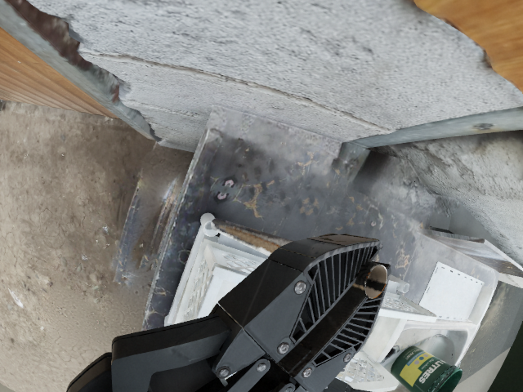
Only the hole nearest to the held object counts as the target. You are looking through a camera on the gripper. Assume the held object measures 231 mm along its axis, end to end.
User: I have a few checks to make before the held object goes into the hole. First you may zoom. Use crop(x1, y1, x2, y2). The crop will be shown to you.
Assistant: crop(170, 180, 270, 280)
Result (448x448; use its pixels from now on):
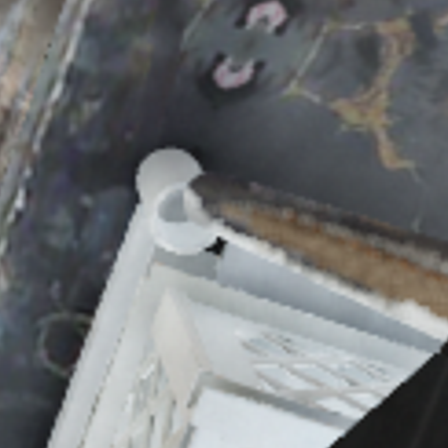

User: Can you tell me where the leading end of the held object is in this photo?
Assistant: (211, 200)

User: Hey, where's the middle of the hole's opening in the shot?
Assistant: (186, 218)

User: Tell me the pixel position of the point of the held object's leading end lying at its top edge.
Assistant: (209, 170)

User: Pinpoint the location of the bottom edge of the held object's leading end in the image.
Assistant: (213, 228)

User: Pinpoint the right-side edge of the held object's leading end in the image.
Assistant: (239, 197)

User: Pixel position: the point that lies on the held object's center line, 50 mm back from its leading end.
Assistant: (275, 225)

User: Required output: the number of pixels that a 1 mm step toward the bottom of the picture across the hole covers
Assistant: 3.6

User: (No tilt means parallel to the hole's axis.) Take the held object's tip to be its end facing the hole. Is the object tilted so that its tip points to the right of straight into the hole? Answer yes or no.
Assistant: no

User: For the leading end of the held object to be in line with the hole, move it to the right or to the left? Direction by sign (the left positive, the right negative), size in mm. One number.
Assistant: 6.6

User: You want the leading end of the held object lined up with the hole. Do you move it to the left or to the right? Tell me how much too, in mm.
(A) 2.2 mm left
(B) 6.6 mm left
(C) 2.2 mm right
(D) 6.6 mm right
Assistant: B

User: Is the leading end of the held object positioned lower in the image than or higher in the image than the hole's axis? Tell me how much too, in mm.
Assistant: higher, 5.5 mm

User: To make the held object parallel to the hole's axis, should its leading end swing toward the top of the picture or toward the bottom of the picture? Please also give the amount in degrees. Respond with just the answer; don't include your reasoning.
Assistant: up, 5°

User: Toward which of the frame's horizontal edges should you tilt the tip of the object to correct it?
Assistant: Toward the top edge

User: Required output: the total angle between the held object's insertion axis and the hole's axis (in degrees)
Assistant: 11°

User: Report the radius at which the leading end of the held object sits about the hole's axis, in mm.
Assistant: 8.6 mm
